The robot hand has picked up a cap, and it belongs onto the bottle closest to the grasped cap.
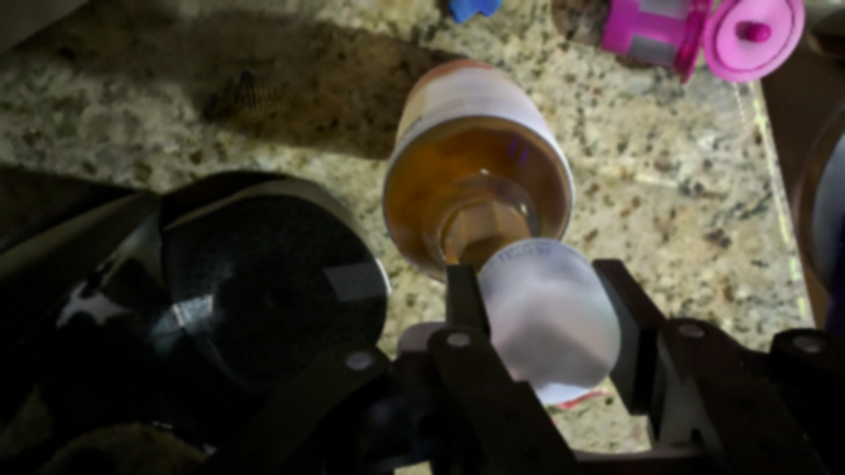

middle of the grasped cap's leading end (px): [536, 296]
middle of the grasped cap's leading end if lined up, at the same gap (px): [499, 298]
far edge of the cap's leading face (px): [548, 349]
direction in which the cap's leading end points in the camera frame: [0.04, -0.36, 0.93]
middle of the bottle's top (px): [494, 274]
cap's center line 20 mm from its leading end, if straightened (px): [548, 338]
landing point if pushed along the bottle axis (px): [529, 271]
